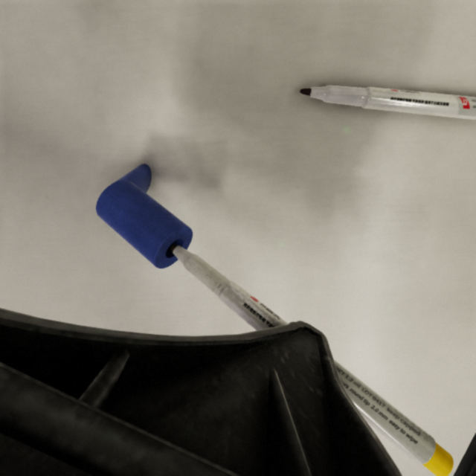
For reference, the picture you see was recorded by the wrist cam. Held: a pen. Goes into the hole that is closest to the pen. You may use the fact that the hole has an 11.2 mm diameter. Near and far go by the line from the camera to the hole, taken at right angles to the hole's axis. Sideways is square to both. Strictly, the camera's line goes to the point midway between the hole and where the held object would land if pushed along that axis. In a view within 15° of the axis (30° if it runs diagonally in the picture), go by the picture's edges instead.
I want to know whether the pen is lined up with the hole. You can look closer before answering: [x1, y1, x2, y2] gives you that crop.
[130, 200, 230, 300]
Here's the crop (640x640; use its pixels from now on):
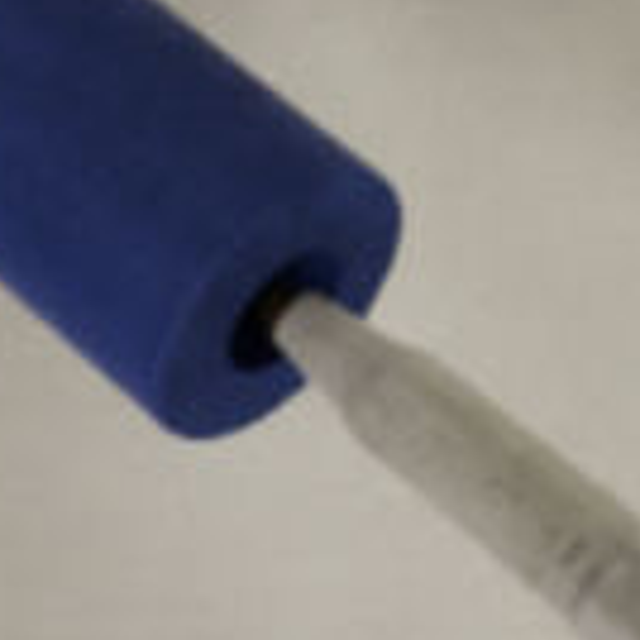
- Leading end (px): [268, 296]
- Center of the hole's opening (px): [286, 310]
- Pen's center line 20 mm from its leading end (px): [484, 469]
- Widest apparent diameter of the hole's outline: 156 px
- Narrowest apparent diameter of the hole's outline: 68 px
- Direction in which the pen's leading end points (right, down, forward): [-0.78, -0.58, 0.22]
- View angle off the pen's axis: 68°
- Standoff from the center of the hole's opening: 1.0 mm
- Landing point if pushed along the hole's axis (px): [259, 288]
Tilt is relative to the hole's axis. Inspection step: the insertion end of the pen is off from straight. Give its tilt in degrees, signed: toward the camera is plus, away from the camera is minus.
5°
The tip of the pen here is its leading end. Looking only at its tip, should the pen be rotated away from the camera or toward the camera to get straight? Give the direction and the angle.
Away from the camera, 5°
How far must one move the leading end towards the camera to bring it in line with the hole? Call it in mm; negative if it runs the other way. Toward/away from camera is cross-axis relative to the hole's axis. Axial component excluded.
-5.6
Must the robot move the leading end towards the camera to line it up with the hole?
No
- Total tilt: 5°
